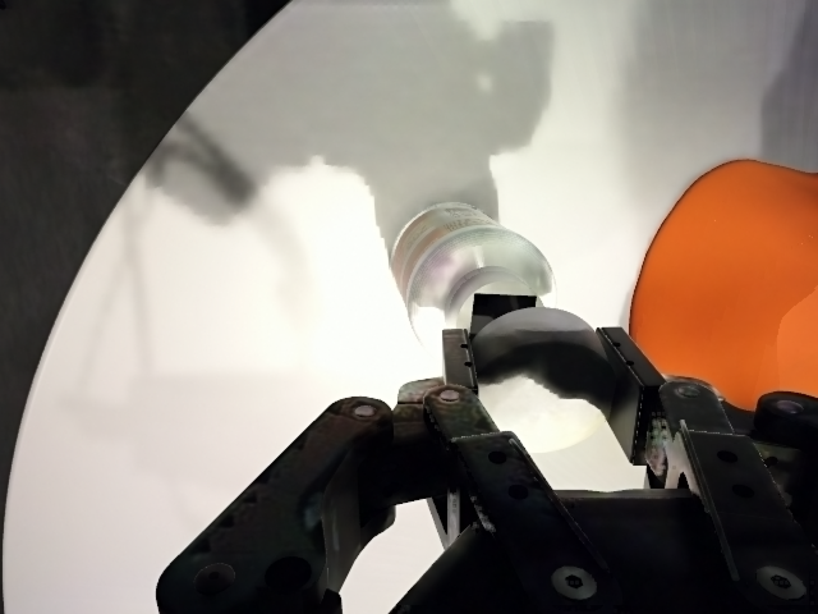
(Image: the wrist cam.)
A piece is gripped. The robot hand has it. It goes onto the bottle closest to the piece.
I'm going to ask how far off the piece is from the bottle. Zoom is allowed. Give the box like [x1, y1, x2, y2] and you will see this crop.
[400, 230, 620, 450]
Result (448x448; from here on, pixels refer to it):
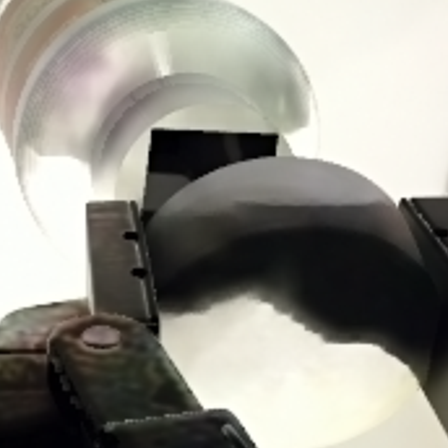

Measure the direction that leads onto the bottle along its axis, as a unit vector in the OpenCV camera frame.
[-0.12, -0.31, 0.94]

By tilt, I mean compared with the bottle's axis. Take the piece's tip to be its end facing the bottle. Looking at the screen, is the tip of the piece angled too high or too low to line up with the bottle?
Too high

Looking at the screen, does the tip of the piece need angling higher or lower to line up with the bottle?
Lower

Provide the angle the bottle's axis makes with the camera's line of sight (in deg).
25°

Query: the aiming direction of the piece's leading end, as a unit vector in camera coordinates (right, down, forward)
[0.01, -0.54, 0.84]

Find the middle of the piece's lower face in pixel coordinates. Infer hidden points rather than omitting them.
(270, 274)

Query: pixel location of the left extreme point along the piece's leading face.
(129, 269)

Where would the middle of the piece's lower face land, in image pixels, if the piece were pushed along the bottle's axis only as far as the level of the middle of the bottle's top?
(212, 202)

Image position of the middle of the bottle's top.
(207, 194)

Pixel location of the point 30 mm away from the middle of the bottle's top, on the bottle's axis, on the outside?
(266, 267)

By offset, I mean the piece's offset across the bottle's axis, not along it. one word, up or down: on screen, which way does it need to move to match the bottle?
up

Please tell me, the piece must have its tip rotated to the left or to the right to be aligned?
To the left.

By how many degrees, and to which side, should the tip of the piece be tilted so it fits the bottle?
7° to the left

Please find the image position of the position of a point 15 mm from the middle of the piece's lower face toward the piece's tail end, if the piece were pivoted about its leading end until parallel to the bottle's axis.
(308, 321)

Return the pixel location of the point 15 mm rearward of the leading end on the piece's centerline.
(289, 347)

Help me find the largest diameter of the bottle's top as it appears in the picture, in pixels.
191 px

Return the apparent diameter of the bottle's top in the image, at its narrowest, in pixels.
171 px

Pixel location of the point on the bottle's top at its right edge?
(300, 190)
